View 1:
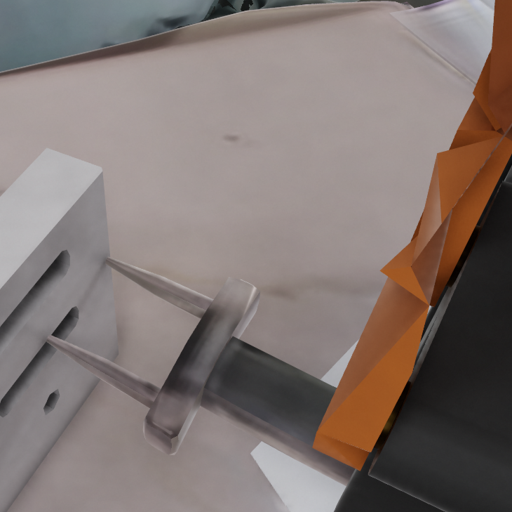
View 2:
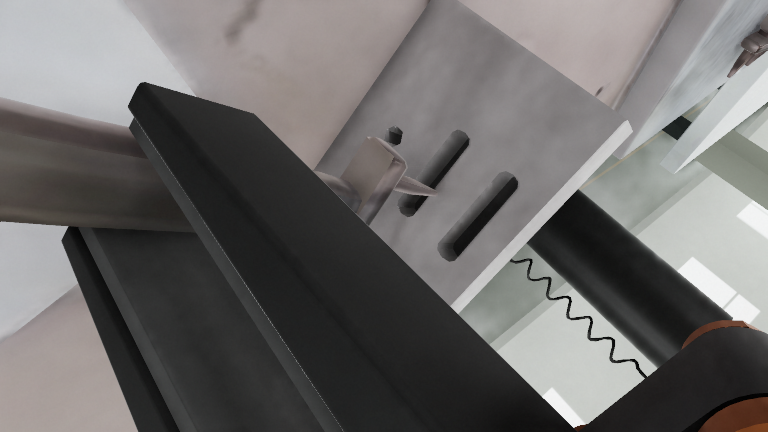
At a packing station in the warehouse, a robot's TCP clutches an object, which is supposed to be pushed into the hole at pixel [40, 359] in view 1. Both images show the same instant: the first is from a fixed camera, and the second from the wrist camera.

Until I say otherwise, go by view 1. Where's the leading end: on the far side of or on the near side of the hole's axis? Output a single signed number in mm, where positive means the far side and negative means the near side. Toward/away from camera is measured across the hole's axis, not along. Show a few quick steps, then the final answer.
View 1: leading end at [78, 297], hole at [40, 359]
View 2: leading end at [410, 224], hole at [432, 174]
Let g be the gap along the axis, d the offset away from view 1's camera, and s the offset downward in view 1
s ≈ -15.8 mm
In view 1 it looks 1.0 mm out along the axis: 0.91 g + 0.41 d + 0.02 s = 1.0
In view 2 it looks 2.3 mm out along the axis: 0.47 g + 0.88 d + 0.02 s = 2.3
Solving: g = 0.1 mm, d = 2.9 mm
Final answer: 2.9
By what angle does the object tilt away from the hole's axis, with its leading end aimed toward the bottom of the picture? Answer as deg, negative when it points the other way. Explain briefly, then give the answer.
Leading end at [78, 297]
50 mm back along its center line: [293, 406]
If it were straight, that would be at [297, 397]
The difference has a component of 8.7 px toward the bottom of the picture
At about 5.21 px/mm, that's 8.7 / 5.21 = 1.7 mm
Its rear end leans asin(1.7 / 50) = 2° that way, so its leading end points toward the top of the picture
Final answer: -2
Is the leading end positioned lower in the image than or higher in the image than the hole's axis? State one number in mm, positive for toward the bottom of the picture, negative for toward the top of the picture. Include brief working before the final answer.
Leading end at [78, 297], hole at [40, 359]
Gap along the axis ≈ 0.3 mm
Pushed straight in, it lands at [77, 297]
Its miss has a component of 72.5 px toward the top of the picture
Scale that way ≈ 4.59 px/mm
Offset = 72.5 / 4.59 = 15.8 mm
Final answer: -15.8
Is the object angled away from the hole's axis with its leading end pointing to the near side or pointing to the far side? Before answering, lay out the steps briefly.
If it were straight, the object would be seen about 66° from end-on
It's seen about 70° from end-on
Its rear end leans 70 - 66 = 4° to the far side, so its leading end points to the near side
Final answer: near side
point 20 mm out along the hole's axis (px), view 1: [119, 400]
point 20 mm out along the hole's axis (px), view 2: [396, 165]
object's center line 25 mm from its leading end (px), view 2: [357, 216]
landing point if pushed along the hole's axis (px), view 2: [411, 224]
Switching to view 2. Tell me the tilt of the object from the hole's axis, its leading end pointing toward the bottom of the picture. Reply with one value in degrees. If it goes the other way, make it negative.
2
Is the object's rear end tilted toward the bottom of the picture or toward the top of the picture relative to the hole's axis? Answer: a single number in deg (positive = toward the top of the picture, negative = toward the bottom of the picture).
2
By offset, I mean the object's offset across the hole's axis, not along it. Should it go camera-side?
Yes.
